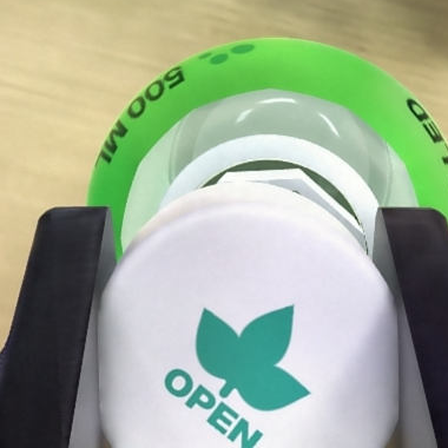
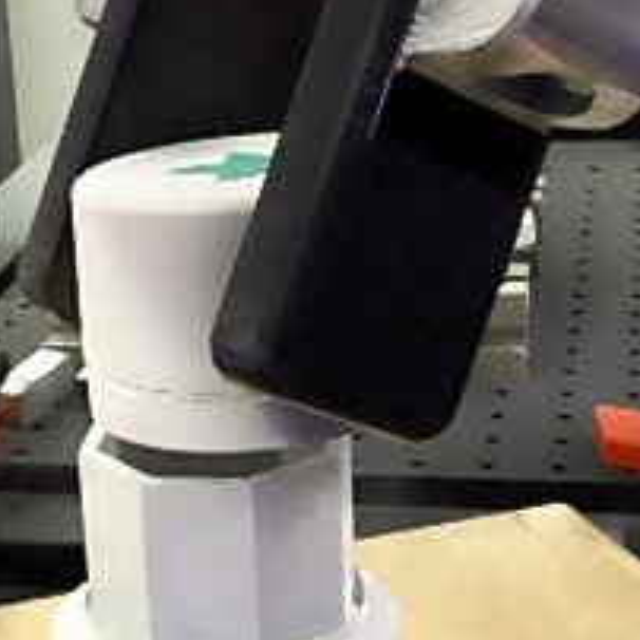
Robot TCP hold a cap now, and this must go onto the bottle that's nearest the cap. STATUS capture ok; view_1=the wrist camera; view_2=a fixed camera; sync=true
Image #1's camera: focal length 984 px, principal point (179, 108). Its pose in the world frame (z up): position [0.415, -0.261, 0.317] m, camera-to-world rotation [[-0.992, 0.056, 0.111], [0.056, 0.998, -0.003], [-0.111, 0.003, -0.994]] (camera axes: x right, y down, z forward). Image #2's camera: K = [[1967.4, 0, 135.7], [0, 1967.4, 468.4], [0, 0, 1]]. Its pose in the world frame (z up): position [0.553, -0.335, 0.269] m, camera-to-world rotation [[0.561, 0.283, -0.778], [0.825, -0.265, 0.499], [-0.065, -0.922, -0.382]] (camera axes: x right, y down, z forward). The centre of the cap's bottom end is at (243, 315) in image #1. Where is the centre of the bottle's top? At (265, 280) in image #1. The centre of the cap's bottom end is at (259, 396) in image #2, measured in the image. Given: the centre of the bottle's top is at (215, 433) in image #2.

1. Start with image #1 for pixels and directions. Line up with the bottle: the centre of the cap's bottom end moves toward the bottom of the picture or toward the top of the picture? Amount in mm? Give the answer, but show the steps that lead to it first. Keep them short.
Leading end at (243, 315), bottle at (265, 280)
Gap along the axis ≈ 3.4 mm
Pushed straight on, it lands at (244, 309)
Its miss has a component of 28.8 px toward the bottom of the picture
Scale that way ≈ 8.69 px/mm
Offset = 28.8 / 8.69 = 3.3 mm
=> Up, 3.3 mm
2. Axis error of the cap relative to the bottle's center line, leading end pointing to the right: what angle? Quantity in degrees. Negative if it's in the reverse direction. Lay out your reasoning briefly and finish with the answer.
Leading end at (243, 315)
20 mm back along its center line: (245, 360)
If it were straight, that would be at (232, 361)
The difference has a component of 12.9 px to the right
At about 10.94 px/mm, that's 12.9 / 10.94 = 1.2 mm
Its back end leans asin(1.2 / 20) = 3° that way, so its leading end points to the left
=> -3
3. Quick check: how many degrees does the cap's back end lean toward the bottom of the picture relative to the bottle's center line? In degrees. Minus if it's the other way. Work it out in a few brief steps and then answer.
Leading end at (243, 315)
20 mm back along its center line: (245, 360)
If it were straight, that would be at (232, 361)
The difference has a component of 1.0 px toward the top of the picture
At about 10.92 px/mm, that's 1.0 / 10.92 = 0.1 mm
Its back end leans asin(0.1 / 20) = 0° that way
=> 0
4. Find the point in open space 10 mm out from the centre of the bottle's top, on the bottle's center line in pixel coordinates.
(263, 297)
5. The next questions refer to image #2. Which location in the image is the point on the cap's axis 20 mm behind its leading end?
(241, 173)
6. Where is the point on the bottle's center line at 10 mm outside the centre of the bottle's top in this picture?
(209, 327)
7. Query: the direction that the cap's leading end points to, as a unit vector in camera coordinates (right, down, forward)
[0.10, 0.94, 0.34]
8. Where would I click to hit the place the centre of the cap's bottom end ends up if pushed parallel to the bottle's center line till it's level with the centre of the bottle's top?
(261, 431)
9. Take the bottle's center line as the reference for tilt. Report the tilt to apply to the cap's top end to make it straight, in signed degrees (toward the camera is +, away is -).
+3°
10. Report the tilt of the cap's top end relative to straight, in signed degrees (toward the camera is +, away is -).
-3°
